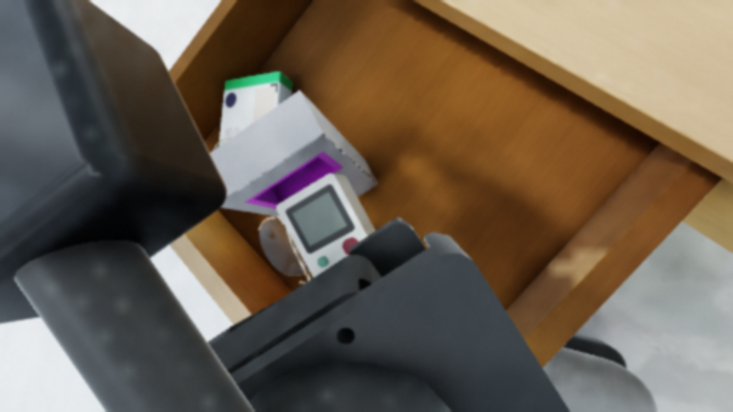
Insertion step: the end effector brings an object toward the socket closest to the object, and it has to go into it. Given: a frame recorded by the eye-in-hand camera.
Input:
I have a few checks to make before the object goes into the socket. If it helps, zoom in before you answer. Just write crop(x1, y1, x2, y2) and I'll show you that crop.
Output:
crop(190, 100, 370, 280)
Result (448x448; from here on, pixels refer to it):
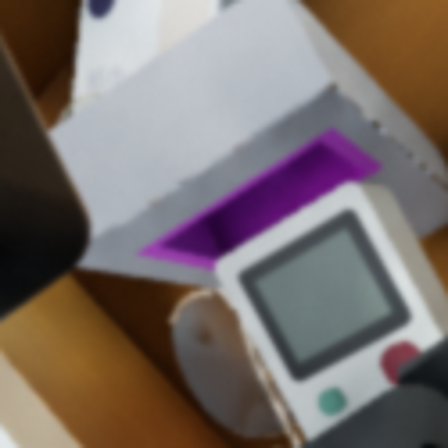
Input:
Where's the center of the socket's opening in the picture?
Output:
x=267, y=207
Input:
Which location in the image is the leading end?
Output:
x=301, y=220
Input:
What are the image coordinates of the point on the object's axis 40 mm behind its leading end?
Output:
x=381, y=367
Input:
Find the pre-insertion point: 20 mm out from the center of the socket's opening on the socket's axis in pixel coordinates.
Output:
x=303, y=279
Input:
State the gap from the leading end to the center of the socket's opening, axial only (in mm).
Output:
5.9 mm
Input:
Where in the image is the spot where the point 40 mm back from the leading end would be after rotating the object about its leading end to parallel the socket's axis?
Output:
x=375, y=368
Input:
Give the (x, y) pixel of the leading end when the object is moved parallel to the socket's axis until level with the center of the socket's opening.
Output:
x=291, y=200
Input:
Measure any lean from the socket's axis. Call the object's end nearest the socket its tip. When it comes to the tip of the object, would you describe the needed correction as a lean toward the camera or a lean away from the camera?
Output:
Away
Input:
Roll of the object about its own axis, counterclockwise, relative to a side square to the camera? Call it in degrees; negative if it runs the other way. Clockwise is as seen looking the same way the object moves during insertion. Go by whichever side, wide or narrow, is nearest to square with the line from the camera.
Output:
+20.2
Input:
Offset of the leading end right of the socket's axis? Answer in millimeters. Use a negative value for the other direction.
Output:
+5.7
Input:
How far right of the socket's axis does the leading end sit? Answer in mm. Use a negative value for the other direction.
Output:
+5.7
